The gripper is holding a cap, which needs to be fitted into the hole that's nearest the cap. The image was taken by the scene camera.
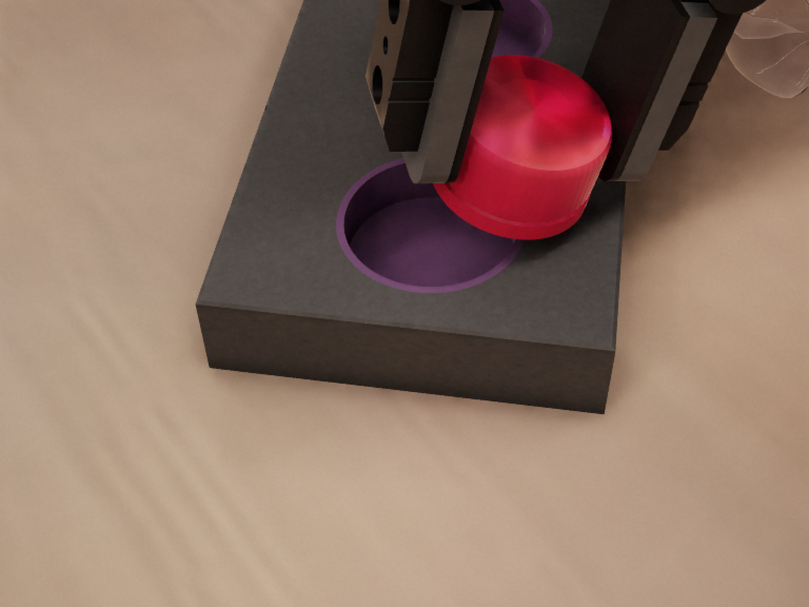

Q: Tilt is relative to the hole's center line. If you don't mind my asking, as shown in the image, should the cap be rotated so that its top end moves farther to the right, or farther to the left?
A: Its top end should move 13° farther to the left.
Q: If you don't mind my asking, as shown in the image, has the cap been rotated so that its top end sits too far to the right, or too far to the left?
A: Its top end sits 13° too far to the right.
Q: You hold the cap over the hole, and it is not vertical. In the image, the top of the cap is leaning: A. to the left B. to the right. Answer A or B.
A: B
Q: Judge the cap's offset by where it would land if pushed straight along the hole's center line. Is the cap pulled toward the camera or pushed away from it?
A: pushed
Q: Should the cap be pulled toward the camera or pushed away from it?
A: pulled
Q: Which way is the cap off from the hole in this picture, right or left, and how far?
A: Right, 14.2 mm
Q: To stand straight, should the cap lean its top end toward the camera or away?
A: away
